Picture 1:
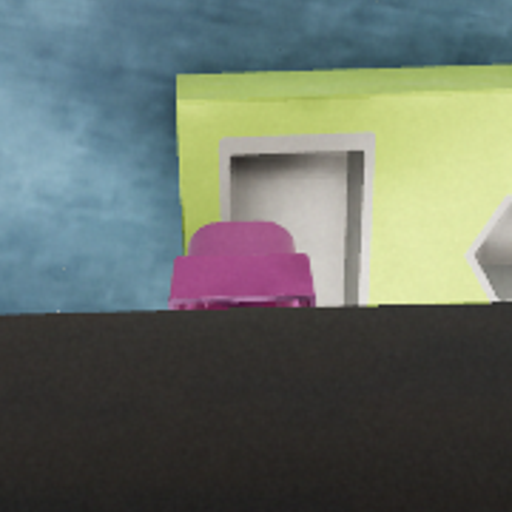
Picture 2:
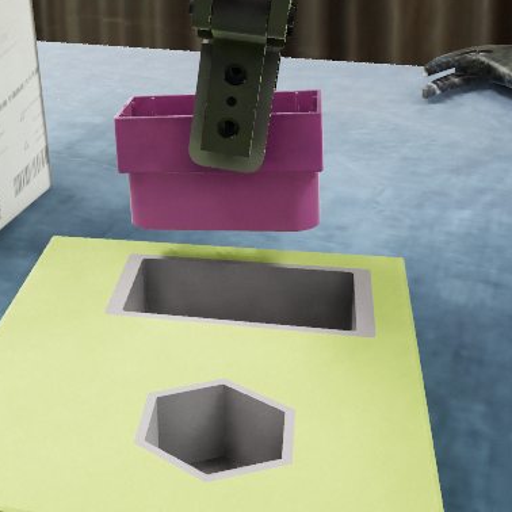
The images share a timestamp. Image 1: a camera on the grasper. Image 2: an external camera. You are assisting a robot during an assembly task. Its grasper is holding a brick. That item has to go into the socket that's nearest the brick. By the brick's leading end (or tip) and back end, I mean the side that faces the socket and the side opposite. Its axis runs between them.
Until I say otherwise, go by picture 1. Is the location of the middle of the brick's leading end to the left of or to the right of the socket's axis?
Left
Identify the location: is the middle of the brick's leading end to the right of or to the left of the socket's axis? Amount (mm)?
17.6 mm left
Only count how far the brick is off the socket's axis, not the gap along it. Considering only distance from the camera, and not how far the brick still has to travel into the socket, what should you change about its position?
Move it closer to the camera
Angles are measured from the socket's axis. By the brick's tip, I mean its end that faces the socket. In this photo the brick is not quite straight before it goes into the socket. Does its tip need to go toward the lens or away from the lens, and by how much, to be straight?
Away from the lens, 2°
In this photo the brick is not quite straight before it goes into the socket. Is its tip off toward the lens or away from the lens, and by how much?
Toward the lens, 2°
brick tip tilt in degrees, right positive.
4
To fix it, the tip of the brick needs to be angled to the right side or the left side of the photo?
It needs to be angled to the left side.
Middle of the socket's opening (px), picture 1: [296, 263]
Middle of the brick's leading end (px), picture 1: [243, 318]
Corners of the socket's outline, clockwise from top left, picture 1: [229, 155], [365, 149], [356, 360], [233, 368]
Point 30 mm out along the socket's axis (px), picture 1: [312, 318]
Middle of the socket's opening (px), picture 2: [239, 291]
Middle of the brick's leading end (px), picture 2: [224, 216]
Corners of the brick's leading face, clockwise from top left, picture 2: [142, 201], [320, 202], [320, 232], [127, 229]
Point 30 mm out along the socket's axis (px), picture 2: [239, 203]
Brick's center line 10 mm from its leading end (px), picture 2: [223, 187]
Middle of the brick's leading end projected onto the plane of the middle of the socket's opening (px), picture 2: [225, 266]
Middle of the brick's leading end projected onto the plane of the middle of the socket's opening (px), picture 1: [238, 285]
